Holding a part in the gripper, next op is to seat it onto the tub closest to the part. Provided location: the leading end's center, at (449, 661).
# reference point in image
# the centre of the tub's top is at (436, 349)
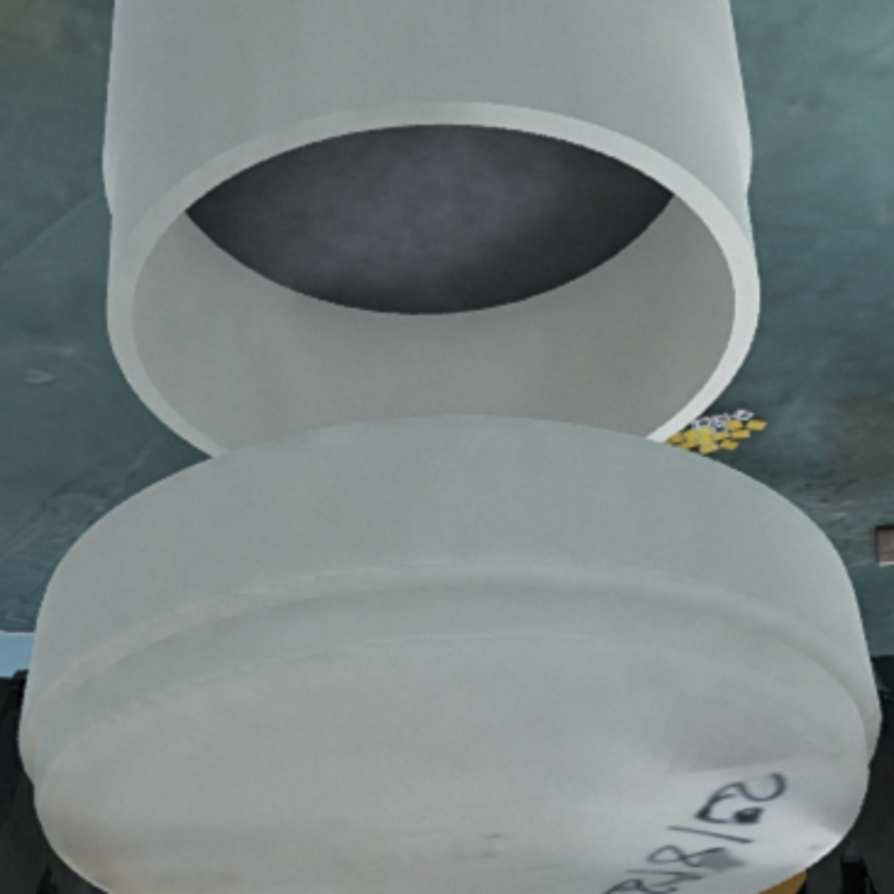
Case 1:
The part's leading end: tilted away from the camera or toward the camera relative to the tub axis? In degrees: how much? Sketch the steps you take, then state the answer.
Leading end at (449, 661)
10 mm back along its center line: (453, 776)
If it were straight, that would be at (454, 781)
The difference has a component of 4.2 px toward the camera
At about 3.76 px/mm, that's 4.2 / 3.76 = 1.1 mm
Its rear end leans asin(1.1 / 10) = 6° that way, so its leading end points away from the camera
=> away, 6 degrees
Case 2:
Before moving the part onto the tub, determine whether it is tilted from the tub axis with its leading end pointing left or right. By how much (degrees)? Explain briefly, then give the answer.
Leading end at (449, 661)
10 mm back along its center line: (453, 776)
If it were straight, that would be at (454, 781)
The difference has a component of 1.3 px left
At about 13.03 px/mm, that's 1.3 / 13.03 = 0.1 mm
Its rear end leans asin(0.1 / 10) = 1° that way, so its leading end points right
=> right, 1 degree
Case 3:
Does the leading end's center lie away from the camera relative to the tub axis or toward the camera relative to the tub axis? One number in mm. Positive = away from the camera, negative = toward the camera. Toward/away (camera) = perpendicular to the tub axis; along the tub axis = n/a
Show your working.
Leading end at (449, 661), tub at (436, 349)
Gap along the axis ≈ 26.2 mm
Pushed straight on, it lands at (438, 381)
Its miss has a component of 31.5 px away from the camera
Scale that way ≈ 6.92 px/mm
Offset = 31.5 / 6.92 = 4.6 mm
=> 4.6
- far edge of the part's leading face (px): (455, 807)
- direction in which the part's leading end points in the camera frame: [-0.03, -0.89, 0.45]
